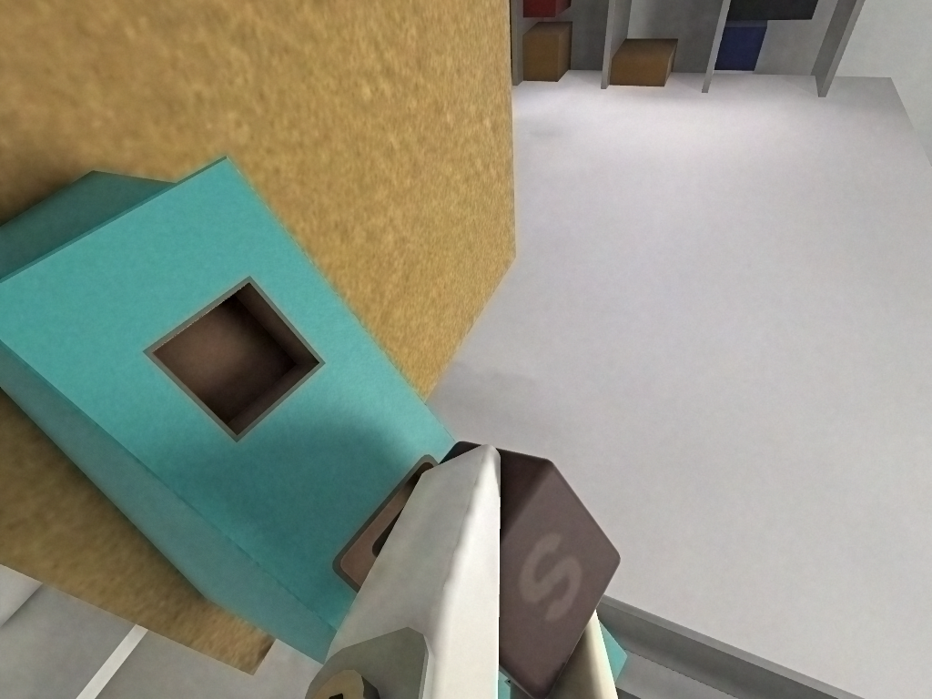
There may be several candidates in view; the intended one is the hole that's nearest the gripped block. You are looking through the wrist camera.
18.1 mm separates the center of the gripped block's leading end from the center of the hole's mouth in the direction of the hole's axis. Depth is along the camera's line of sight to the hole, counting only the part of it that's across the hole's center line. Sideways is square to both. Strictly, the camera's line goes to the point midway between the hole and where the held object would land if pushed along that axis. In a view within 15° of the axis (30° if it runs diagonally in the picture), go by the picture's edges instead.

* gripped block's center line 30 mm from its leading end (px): (543, 577)
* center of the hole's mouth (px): (422, 548)
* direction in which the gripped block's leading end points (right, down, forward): [-0.57, 0.04, 0.82]
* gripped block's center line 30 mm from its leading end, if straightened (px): (544, 576)

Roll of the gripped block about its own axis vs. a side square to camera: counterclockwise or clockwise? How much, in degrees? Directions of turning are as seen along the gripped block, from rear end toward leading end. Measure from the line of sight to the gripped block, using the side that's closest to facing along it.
clockwise, 16 degrees
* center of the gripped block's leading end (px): (453, 532)

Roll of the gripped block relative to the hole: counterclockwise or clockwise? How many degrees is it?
0 degrees
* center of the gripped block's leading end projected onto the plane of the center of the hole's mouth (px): (416, 513)
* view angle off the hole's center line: 35 degrees
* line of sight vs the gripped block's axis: 38 degrees

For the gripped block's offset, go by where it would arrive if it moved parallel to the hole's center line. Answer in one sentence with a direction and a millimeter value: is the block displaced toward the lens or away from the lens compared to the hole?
It is displaced 7.0 mm toward the lens.

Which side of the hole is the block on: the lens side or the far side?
the lens side
